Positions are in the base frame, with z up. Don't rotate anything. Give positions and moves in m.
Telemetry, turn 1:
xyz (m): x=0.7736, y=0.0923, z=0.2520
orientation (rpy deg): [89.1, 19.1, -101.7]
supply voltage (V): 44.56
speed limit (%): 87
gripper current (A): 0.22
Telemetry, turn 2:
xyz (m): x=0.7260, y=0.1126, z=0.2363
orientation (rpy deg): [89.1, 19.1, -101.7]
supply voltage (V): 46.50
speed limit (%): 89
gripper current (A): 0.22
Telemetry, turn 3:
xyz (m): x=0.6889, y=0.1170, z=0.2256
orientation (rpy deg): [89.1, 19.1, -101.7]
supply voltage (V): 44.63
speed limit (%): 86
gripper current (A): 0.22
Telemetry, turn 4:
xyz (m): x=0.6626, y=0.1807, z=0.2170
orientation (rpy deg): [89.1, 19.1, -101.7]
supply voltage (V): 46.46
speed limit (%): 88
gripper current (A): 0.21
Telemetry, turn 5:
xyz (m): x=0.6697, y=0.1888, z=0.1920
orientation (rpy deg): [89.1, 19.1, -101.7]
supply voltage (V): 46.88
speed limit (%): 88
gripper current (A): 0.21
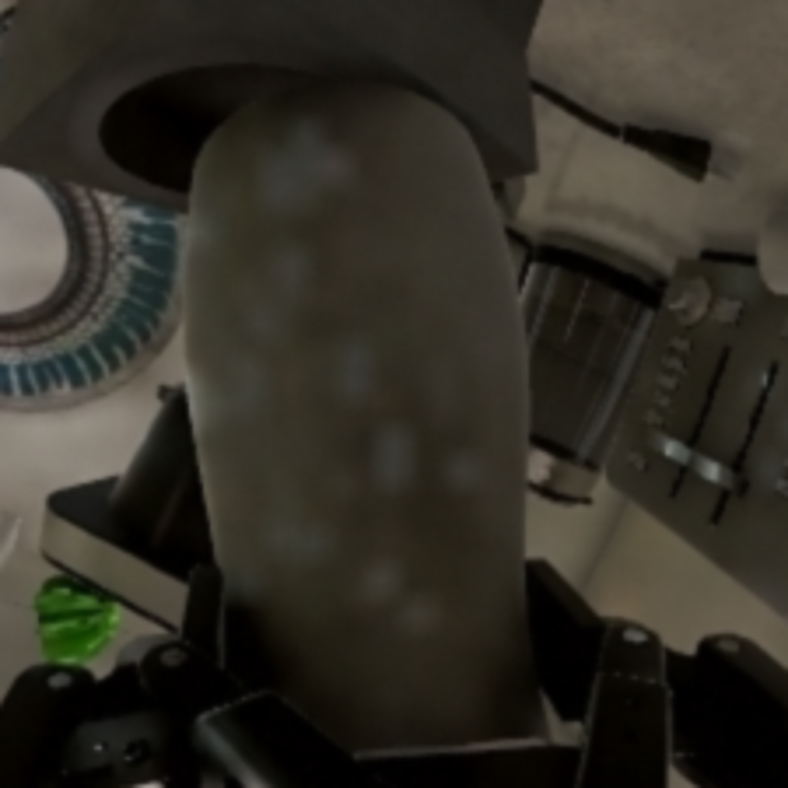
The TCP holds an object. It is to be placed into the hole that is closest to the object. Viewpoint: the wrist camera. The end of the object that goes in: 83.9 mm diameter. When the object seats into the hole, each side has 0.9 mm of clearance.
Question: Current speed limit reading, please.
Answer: 88%
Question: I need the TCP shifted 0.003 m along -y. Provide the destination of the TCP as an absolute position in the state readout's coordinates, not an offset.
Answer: x=0.6697, y=0.1858, z=0.1920
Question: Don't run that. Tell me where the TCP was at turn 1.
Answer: x=0.7736, y=0.0923, z=0.2520
